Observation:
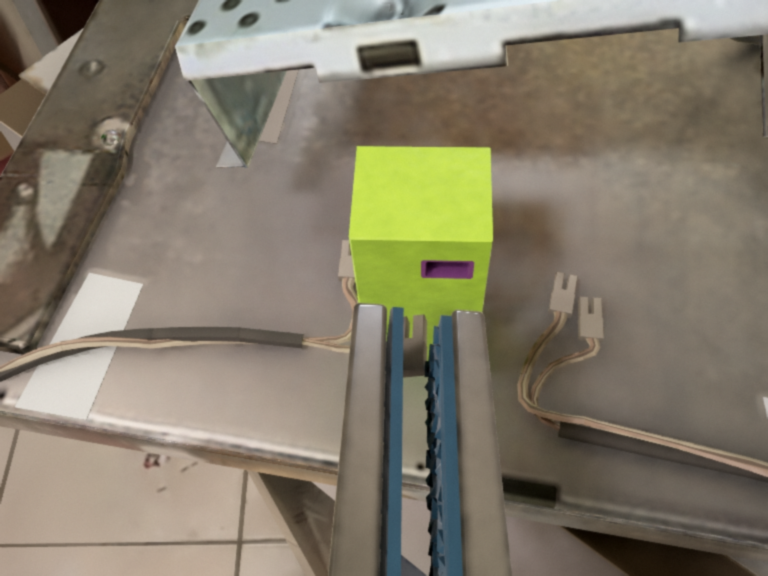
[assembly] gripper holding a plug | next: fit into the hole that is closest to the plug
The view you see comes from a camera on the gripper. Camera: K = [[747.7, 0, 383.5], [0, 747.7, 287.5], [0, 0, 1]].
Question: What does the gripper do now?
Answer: Swing the plug's rear end 5° farther from the camera, pivoting on its leading end. Turn it 14° clockwise, as seen from its rear end. Shift the plug 7.5 mm right. Then push it straight in.

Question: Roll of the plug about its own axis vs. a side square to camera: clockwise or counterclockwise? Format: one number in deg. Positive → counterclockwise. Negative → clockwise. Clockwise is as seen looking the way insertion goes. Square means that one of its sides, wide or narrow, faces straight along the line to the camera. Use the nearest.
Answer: 16

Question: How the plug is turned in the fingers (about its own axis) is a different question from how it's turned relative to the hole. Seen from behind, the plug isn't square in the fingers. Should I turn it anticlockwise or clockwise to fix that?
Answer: clockwise

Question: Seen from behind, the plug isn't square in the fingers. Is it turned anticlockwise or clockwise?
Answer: anticlockwise

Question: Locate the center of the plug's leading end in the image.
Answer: (411, 319)

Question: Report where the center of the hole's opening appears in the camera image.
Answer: (447, 269)

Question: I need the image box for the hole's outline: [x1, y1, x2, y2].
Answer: [425, 261, 469, 277]

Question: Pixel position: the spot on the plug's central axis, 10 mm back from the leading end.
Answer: (409, 360)

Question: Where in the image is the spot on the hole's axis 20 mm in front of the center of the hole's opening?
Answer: (446, 352)

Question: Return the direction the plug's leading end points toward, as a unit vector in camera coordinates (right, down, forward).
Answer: [0.06, -0.82, 0.58]

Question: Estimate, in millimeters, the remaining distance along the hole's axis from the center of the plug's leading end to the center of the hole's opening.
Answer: 12.5 mm

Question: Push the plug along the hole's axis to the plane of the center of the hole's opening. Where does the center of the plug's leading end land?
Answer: (413, 269)
